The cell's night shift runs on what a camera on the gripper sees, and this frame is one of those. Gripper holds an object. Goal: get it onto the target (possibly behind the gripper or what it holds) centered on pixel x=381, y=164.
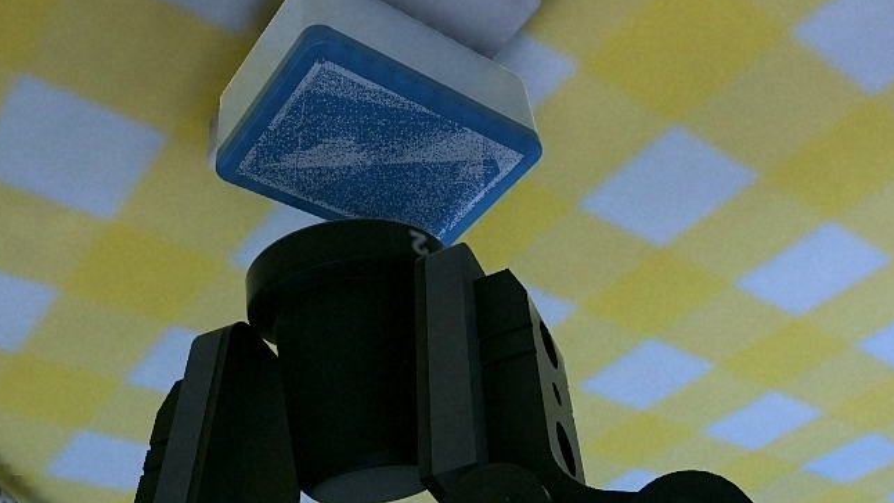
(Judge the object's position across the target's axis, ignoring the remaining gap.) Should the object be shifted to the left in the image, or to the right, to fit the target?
It should be shifted to the right.
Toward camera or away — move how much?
8.7 mm toward the camera.
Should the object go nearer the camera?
Yes
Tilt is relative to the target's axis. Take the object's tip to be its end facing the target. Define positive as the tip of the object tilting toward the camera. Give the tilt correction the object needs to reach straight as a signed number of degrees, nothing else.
-10
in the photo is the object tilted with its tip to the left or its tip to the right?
left
